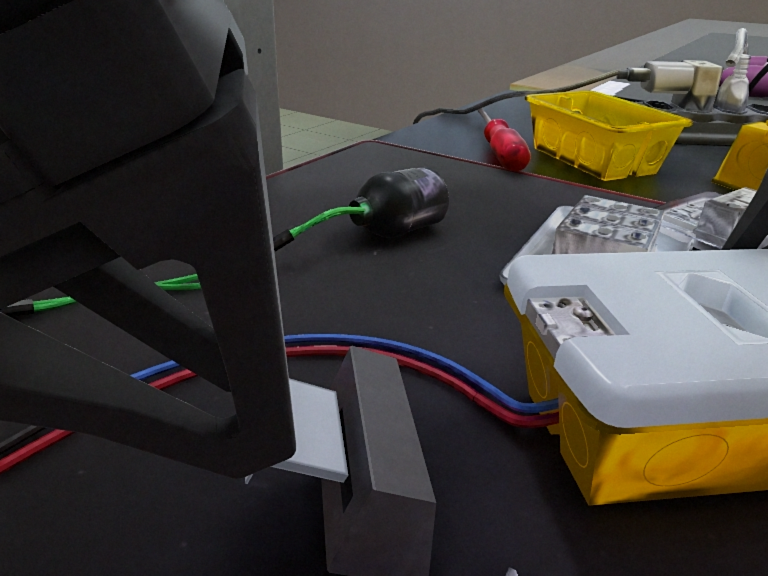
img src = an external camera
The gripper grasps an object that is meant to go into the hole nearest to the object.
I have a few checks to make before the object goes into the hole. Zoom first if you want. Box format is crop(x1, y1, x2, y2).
crop(190, 336, 430, 576)
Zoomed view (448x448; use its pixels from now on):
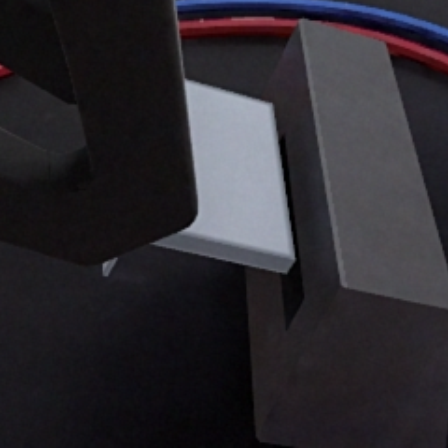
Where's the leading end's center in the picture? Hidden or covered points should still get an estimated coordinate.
[278, 182]
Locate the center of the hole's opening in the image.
[285, 223]
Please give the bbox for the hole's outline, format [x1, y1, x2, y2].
[269, 132, 304, 332]
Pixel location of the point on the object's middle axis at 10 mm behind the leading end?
[207, 164]
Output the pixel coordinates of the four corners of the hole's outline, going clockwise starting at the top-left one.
[284, 132], [304, 298], [286, 332], [269, 162]
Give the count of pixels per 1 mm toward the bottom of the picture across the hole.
7.8
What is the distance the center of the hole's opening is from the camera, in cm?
15.3 cm
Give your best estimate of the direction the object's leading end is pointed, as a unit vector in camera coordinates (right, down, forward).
[0.87, 0.32, 0.38]
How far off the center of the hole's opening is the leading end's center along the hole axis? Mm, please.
3.9 mm
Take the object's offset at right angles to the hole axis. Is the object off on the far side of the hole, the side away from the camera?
No
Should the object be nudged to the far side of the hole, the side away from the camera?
Yes
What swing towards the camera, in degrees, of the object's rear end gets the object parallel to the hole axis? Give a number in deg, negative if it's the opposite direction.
-5
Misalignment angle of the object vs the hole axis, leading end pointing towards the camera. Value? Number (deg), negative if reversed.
-5
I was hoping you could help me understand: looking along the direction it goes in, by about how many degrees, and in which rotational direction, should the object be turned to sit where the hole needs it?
3° counterclockwise
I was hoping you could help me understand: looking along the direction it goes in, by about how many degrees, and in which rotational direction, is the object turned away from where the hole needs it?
3° clockwise
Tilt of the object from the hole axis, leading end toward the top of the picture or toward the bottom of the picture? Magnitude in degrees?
1° down
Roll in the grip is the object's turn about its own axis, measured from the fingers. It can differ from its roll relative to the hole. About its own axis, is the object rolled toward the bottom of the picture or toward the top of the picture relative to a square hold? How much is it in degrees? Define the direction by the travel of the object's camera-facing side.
1° up
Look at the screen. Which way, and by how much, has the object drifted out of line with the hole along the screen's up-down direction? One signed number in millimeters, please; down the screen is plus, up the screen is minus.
-5.0 mm
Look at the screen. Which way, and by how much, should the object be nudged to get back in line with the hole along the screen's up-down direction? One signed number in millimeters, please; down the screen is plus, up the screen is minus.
+5.0 mm
